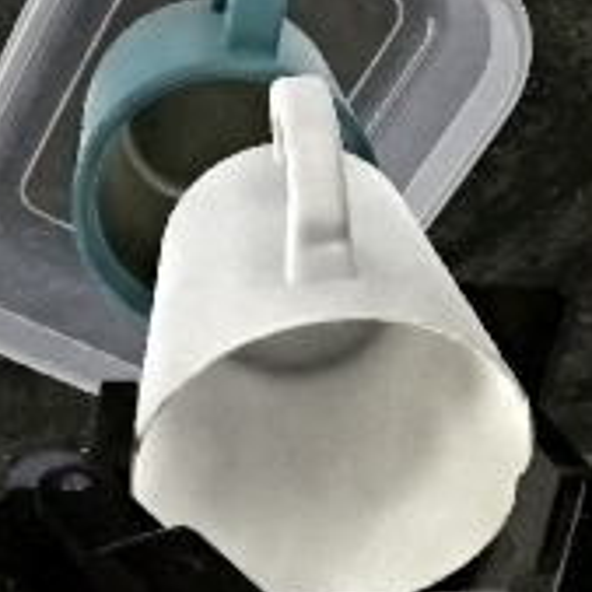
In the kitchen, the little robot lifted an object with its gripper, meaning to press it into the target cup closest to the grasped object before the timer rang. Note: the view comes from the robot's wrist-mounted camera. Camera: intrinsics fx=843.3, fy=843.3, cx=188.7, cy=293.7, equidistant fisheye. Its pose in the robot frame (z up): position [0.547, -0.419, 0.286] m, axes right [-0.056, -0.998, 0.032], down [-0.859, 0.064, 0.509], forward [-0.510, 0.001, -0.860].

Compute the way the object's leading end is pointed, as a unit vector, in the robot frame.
[0.00, -0.03, -1.00]

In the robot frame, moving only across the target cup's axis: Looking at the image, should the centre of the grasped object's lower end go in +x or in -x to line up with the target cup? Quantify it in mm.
+x, 9.4 mm

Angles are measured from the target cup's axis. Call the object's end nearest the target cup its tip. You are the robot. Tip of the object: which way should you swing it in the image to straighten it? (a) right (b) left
b

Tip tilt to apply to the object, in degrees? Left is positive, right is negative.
+2°

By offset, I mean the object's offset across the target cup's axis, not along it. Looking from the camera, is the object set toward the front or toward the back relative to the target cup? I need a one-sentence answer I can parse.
It is set toward the back.

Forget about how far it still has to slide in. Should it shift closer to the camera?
Yes

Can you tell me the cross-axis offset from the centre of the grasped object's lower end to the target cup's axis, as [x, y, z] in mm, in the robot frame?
[9.4, 14.4, 0.0]

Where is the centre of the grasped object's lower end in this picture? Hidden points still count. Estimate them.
(289, 261)

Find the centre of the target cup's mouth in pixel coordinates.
(228, 213)

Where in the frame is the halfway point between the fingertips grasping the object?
(311, 410)

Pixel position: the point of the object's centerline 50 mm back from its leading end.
(314, 378)

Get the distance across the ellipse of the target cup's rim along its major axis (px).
287 px

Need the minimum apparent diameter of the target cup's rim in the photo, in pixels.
258 px

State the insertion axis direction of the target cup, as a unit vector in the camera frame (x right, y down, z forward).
[-0.03, -0.51, 0.86]

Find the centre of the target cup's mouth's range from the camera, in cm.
21.8 cm

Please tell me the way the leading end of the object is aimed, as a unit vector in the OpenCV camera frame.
[0.00, -0.51, 0.86]

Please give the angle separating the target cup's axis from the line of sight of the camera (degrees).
26°

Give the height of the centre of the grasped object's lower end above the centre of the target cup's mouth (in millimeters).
10.3 mm

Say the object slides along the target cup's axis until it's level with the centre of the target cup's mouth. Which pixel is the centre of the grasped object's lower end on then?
(284, 242)
